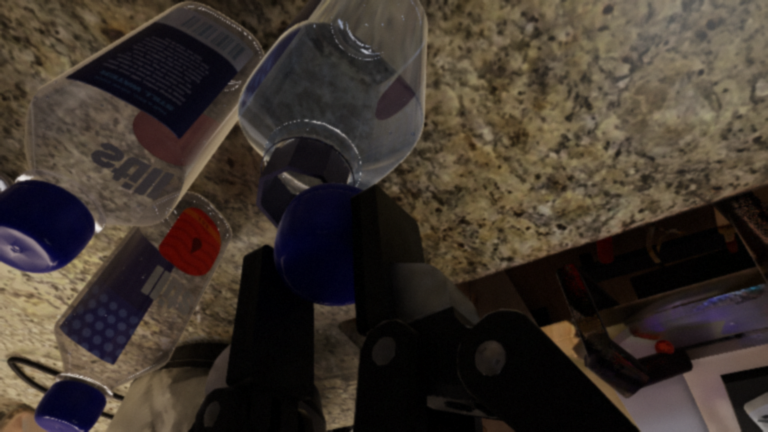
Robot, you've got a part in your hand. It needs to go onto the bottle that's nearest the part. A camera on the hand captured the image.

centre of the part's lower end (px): [338, 224]
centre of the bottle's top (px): [298, 203]
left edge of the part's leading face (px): [286, 209]
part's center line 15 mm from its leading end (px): [331, 259]
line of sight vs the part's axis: 39°
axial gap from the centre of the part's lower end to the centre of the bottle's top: 4.6 mm
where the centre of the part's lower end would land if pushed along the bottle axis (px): [341, 214]
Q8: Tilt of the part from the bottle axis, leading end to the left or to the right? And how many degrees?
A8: 2° left
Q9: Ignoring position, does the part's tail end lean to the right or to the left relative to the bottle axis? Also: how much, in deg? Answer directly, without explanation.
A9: 2° right
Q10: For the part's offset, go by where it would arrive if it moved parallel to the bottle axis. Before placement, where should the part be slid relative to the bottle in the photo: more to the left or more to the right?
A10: It should be slid more to the left.
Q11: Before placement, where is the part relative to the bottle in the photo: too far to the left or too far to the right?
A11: It's too far to the right.
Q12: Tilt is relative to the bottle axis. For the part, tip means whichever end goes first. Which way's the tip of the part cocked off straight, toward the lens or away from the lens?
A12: Away
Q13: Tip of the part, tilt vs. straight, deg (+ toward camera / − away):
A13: -3°
